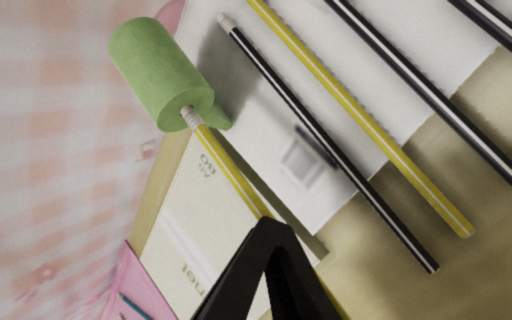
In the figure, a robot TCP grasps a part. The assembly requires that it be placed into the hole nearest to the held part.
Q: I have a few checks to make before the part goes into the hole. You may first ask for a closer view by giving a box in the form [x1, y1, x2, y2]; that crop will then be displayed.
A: [140, 80, 240, 180]
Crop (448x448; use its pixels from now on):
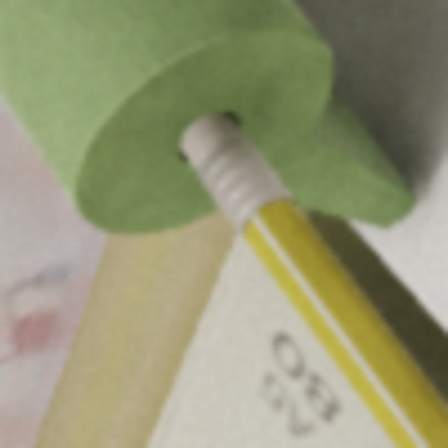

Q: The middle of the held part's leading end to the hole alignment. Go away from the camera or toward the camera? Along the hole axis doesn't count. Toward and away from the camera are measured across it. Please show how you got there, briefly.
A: Leading end at (203, 131), hole at (210, 137)
Gap along the axis ≈ 0.3 mm
Pushed straight in, it lands at (202, 129)
Its miss has a component of 11.1 px toward the camera
Scale that way ≈ 4.33 px/mm
Offset = 11.1 / 4.33 = 2.6 mm
Final answer: Away

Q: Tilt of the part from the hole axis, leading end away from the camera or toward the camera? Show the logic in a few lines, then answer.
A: If it were straight, the part would be seen about 60° from end-on
It's seen about 54° from end-on
Its back end leans 60 - 54 = 6° toward the camera, so its leading end points away from the camera
Final answer: Away

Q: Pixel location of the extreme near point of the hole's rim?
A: (198, 122)

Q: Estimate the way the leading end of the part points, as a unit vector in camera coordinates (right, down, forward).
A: [-0.58, -0.73, 0.36]

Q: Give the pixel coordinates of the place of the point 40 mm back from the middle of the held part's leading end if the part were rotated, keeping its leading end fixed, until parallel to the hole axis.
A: (395, 396)

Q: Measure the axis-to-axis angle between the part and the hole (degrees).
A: 6 degrees
